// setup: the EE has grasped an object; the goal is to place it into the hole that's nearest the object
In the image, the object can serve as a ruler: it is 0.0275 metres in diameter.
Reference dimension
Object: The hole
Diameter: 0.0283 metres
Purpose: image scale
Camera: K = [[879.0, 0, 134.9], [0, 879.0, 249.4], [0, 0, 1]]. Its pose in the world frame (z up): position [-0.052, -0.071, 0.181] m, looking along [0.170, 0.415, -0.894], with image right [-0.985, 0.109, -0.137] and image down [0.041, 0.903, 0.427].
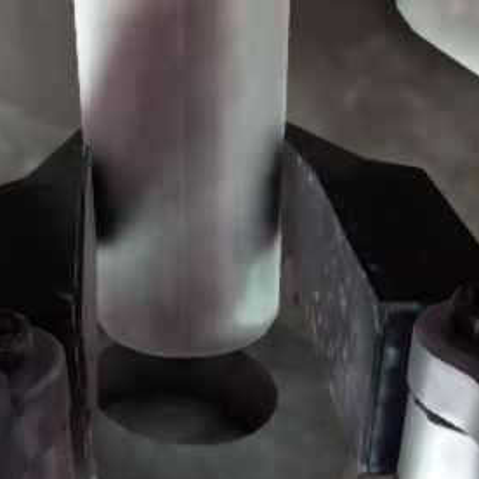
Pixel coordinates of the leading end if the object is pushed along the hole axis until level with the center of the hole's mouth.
(180, 359)
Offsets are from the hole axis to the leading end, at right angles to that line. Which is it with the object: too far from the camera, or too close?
Too far from the camera, 6.4 mm.
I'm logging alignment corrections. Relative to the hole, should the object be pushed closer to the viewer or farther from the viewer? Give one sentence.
It should be pushed closer to the viewer.
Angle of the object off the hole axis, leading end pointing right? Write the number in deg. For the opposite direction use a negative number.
7
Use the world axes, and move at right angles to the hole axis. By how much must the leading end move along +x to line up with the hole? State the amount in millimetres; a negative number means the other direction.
-0.8
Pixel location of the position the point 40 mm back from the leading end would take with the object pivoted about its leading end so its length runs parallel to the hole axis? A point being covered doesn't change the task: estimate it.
(217, 47)
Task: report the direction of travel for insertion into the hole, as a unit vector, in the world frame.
[0.19, 0.98, 0.00]
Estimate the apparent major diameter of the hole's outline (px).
194 px
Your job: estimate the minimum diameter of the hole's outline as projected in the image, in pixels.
110 px
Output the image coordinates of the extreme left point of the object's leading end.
(95, 310)
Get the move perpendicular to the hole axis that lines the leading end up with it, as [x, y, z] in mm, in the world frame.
[-0.8, 0.2, 6.4]
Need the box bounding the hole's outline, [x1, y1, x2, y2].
[85, 332, 277, 444]
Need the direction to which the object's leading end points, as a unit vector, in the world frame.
[0.07, 1.00, 0.01]
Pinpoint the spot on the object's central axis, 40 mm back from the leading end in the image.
(182, 44)
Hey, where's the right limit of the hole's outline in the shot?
(278, 396)
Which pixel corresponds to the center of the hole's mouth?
(181, 383)
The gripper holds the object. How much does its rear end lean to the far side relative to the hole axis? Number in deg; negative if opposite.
1
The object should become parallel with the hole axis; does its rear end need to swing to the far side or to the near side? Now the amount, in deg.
Near side, 1°
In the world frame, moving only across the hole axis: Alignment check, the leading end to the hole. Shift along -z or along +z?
+z
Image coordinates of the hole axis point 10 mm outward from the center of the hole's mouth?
(189, 325)
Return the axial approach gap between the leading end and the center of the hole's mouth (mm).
8.5 mm
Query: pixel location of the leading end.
(185, 312)
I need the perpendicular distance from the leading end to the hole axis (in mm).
6.4 mm
